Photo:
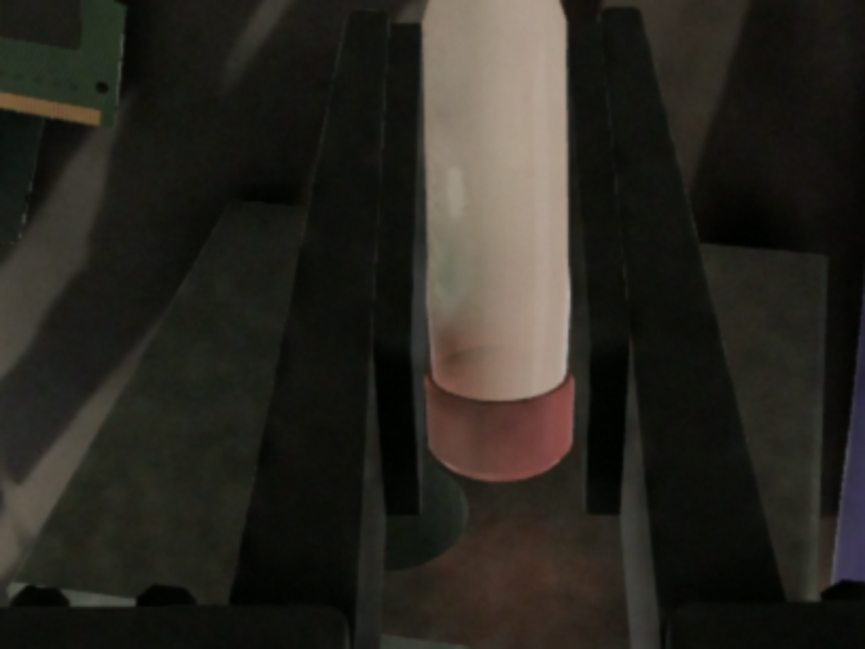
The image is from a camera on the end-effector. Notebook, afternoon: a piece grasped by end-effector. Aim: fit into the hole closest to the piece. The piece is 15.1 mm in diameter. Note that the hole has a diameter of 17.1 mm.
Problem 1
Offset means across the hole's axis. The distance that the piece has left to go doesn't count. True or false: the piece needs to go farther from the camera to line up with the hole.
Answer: True

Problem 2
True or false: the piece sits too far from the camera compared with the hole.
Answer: False

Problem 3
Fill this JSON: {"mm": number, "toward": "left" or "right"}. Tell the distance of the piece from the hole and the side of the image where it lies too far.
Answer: {"mm": 12.0, "toward": "right"}

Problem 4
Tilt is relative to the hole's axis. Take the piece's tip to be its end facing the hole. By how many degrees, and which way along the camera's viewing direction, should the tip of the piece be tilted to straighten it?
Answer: 15° away from the camera
